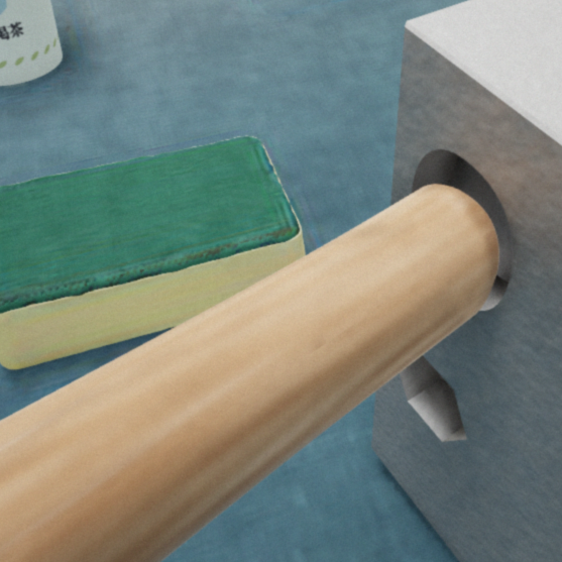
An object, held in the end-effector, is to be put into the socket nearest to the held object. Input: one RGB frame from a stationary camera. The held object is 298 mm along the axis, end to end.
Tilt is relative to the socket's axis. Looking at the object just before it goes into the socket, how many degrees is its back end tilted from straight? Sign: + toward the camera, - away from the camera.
+16°
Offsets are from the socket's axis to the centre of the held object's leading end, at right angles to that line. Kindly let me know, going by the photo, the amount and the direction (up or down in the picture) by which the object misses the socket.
Down, 2.1 mm
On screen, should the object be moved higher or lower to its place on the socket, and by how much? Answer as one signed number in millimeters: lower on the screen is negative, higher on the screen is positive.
+2.1 mm
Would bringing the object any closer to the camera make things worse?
Yes
